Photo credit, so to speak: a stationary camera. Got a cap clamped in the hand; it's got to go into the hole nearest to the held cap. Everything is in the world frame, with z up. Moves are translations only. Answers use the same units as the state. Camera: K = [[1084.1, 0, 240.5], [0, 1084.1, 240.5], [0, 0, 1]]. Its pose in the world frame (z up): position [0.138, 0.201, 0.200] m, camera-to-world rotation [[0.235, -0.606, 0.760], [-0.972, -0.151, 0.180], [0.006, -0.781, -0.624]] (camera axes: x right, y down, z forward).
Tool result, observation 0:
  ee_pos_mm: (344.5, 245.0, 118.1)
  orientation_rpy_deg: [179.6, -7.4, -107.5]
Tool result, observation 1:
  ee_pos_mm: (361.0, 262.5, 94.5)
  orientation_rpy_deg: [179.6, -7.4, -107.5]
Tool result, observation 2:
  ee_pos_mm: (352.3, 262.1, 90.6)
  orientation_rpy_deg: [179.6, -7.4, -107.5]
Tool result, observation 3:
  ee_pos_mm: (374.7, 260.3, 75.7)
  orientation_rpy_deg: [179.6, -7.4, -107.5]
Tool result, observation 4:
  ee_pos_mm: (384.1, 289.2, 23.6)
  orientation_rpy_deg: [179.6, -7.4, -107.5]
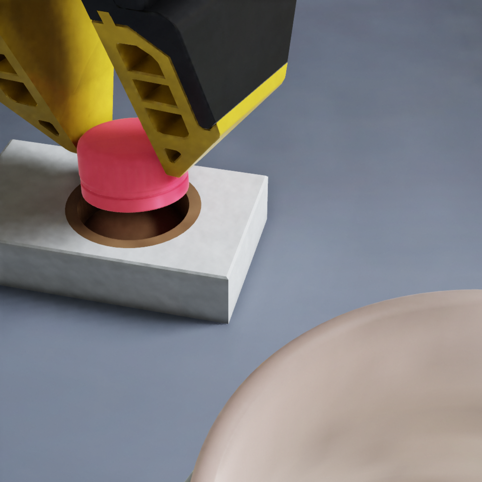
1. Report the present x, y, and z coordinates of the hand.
(384.1, 289.2, 23.6)
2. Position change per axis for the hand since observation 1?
(23.1, 26.7, -70.9)
